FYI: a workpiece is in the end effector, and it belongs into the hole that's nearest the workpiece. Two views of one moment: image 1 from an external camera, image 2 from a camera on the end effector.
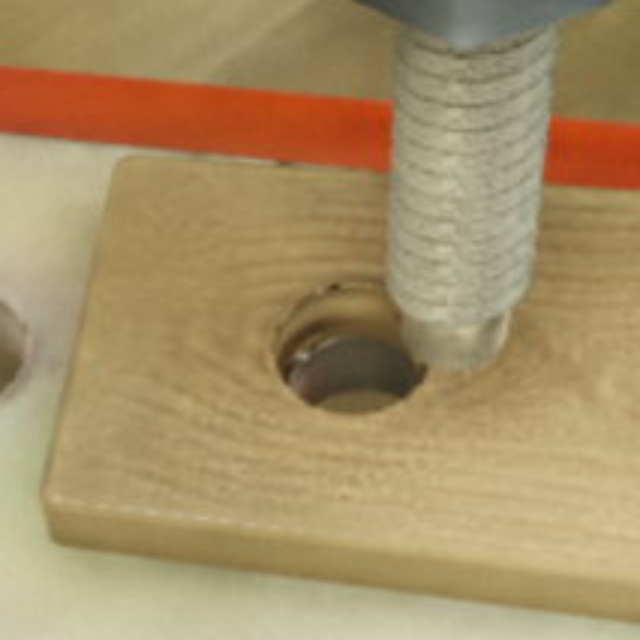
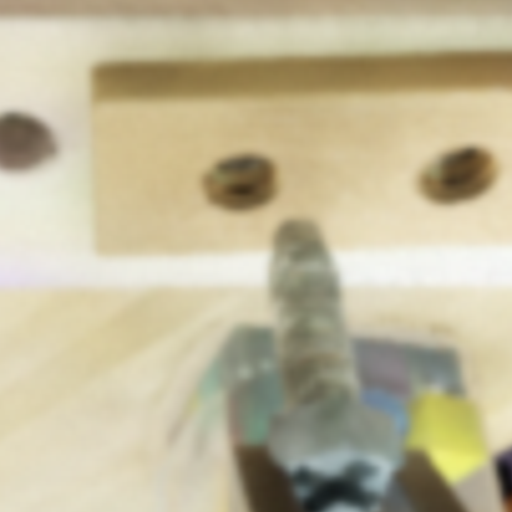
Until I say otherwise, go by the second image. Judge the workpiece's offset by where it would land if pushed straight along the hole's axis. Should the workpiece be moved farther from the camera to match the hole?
No
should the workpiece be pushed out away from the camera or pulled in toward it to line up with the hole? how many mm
pulled in toward the camera, 5 mm
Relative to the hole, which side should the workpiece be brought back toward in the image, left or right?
Left
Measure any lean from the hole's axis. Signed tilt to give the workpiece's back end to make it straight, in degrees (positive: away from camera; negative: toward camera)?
+8°
